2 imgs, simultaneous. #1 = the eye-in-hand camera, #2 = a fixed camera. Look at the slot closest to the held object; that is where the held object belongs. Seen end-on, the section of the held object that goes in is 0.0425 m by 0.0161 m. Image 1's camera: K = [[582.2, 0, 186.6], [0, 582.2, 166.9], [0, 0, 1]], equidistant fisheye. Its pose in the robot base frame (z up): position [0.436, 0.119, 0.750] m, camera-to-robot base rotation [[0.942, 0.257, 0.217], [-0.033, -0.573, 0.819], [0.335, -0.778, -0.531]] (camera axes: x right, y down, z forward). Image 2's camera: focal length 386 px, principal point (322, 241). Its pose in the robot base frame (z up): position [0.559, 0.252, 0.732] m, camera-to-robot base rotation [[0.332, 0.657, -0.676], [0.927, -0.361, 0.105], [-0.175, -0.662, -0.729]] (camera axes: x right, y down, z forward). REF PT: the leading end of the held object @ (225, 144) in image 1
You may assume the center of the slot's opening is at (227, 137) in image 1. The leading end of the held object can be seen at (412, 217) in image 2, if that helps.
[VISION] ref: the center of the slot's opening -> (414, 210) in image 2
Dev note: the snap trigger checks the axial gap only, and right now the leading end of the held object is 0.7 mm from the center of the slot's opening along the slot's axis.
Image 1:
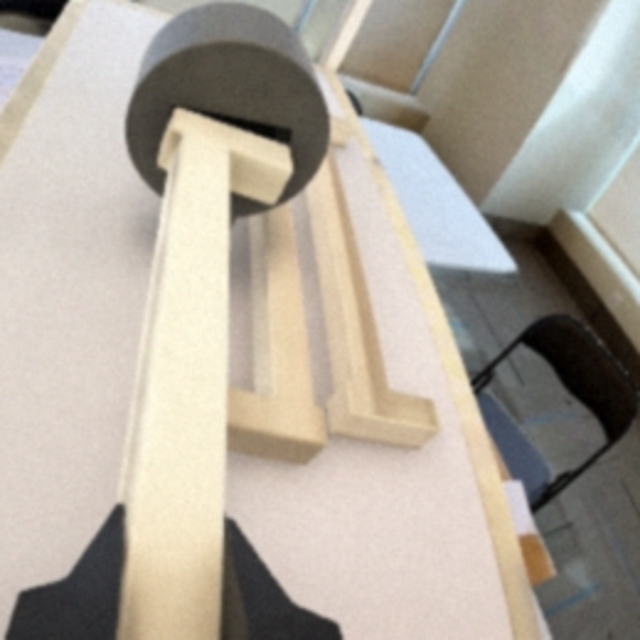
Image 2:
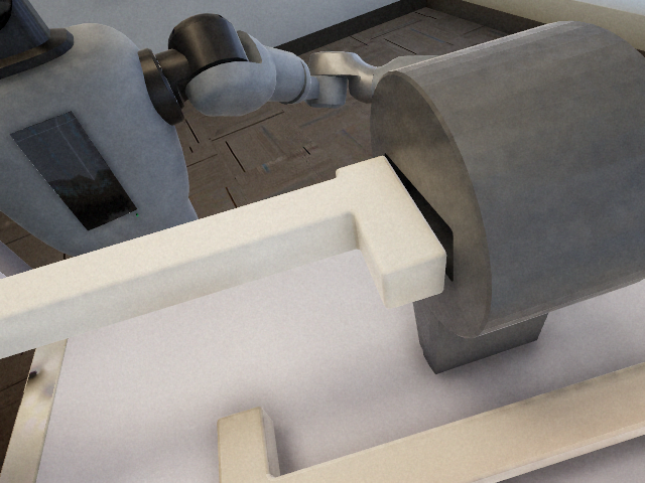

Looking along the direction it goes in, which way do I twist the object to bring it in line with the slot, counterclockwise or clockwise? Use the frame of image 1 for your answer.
Twist it 8° counterclockwise.
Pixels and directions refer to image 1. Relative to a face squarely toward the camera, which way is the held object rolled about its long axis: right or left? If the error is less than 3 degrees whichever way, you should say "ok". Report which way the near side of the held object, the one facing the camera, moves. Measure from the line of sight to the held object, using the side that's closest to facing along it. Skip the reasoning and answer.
Right
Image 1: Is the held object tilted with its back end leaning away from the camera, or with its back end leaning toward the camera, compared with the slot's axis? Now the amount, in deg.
0 degrees
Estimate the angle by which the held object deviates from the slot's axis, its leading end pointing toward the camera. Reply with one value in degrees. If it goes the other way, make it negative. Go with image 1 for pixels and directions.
0
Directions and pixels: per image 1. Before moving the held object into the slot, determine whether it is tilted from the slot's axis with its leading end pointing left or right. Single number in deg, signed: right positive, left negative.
1
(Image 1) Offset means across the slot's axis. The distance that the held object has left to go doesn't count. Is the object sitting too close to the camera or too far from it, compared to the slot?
Too far
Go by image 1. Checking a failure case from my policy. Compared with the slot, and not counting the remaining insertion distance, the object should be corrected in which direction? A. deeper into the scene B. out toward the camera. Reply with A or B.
B
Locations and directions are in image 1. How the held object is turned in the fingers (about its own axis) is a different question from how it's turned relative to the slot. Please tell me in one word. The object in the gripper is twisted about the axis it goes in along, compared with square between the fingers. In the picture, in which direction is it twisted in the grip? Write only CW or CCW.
CW
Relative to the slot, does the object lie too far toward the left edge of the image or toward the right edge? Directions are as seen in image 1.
It lies too far toward the left edge.
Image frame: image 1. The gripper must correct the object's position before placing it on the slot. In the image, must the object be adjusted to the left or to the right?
To the right
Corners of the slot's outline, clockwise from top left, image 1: (171, 104), (294, 129), (280, 168), (162, 145)
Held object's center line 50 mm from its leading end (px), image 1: (223, 236)
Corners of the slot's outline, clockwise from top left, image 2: (384, 151), (453, 231), (453, 283), (389, 196)
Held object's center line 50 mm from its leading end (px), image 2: (239, 270)
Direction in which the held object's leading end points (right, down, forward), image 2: [0.96, -0.29, 0.03]
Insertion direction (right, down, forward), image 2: [0.95, -0.30, 0.05]
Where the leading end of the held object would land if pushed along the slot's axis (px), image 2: (414, 216)
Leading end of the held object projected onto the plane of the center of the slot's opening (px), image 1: (225, 143)
